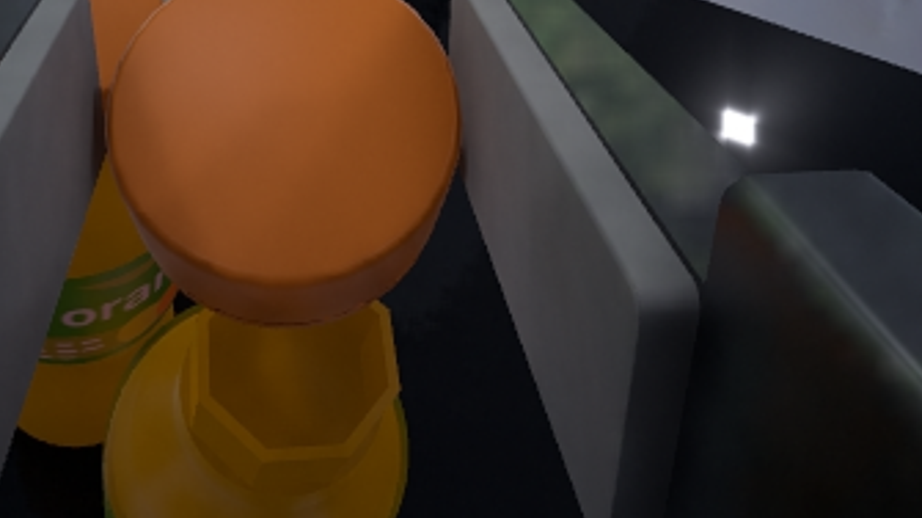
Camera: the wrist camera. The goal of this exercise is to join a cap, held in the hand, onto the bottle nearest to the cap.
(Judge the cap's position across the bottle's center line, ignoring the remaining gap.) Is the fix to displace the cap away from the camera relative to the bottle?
No
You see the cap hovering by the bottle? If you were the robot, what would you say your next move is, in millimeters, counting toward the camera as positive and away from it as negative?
+7 mm
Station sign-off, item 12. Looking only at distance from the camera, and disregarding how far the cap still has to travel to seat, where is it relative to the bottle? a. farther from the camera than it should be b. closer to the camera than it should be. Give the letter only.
a
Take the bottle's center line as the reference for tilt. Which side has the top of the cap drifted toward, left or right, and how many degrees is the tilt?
Left, 5°
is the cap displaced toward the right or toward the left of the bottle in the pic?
toward the left
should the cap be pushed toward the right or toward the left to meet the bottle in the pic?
toward the right
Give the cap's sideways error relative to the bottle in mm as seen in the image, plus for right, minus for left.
-8 mm
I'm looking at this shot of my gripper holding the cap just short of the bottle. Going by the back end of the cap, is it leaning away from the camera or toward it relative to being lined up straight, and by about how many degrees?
Toward the camera, 13°
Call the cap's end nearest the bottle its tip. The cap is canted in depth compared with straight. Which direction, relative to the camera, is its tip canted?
Away from the camera
